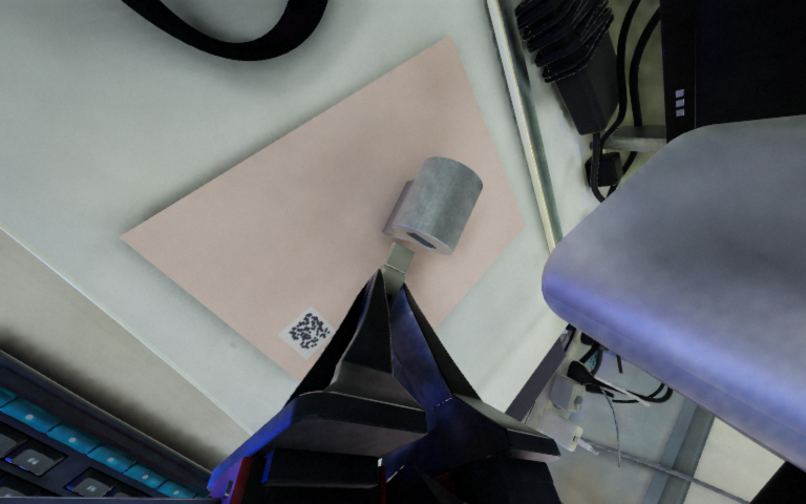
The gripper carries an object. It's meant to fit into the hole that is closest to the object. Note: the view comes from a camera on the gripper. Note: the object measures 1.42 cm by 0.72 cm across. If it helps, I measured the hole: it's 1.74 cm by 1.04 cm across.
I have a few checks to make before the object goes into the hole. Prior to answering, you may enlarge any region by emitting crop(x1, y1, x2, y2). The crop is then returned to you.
crop(360, 190, 470, 300)
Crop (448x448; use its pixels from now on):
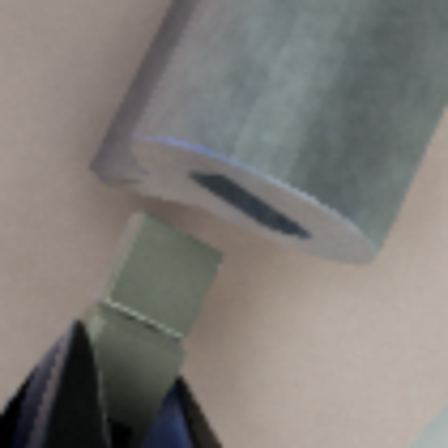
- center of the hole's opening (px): [250, 205]
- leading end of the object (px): [179, 232]
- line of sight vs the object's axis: 81°
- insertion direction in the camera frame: [0.43, -0.89, 0.13]
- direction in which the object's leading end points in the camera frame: [0.41, -0.90, 0.14]
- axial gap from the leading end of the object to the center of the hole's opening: 0.007 m
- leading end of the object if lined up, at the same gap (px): [226, 255]
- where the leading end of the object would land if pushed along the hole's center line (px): [203, 183]
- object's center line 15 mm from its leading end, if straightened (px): [126, 342]
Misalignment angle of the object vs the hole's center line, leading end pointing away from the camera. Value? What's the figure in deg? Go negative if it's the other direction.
1
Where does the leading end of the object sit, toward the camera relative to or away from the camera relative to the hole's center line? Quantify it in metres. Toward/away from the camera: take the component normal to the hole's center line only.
Can't tell exactly from this view: probably between 0.007 m toward and 0.004 m away. I'd look again from closer, or from another side.
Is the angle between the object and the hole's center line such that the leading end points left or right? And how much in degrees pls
left, 1°
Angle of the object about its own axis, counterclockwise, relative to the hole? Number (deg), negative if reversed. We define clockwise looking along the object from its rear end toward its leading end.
12
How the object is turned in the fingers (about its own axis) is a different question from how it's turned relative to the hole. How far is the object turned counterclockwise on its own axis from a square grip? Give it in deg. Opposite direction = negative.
7
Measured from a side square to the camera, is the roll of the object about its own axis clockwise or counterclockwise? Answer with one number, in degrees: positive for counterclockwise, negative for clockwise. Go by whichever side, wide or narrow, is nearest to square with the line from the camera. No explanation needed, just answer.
-19
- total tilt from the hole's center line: 1°
